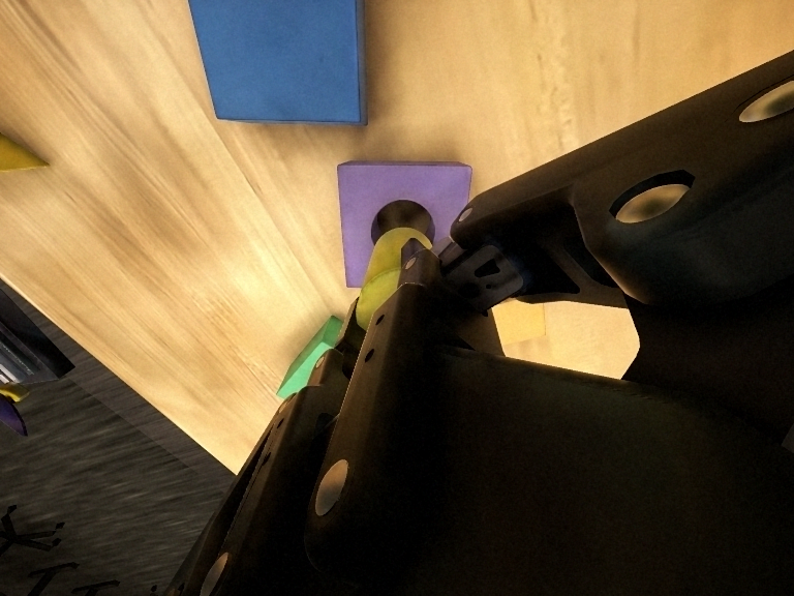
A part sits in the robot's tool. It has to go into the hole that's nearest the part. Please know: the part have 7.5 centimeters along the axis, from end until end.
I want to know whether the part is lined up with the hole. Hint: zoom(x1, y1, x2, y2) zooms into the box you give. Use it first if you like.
zoom(330, 180, 500, 350)
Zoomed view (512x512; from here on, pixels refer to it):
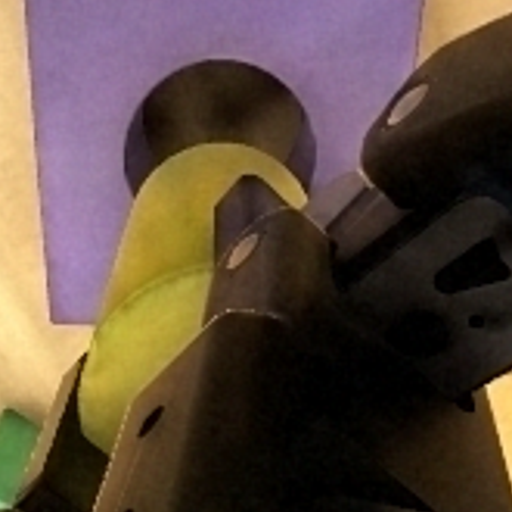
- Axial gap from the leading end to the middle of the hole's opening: 0.56 cm
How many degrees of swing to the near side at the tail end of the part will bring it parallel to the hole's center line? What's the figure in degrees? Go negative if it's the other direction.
-4
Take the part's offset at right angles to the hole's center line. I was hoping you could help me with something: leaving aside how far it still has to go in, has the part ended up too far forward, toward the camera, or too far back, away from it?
back
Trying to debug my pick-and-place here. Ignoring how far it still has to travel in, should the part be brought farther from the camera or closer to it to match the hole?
Closer
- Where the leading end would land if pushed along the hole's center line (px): [220, 226]
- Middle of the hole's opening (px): [220, 160]
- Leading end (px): [221, 236]
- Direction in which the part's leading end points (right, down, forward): [0.02, -0.42, 0.91]
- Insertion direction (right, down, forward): [0.01, -0.48, 0.88]
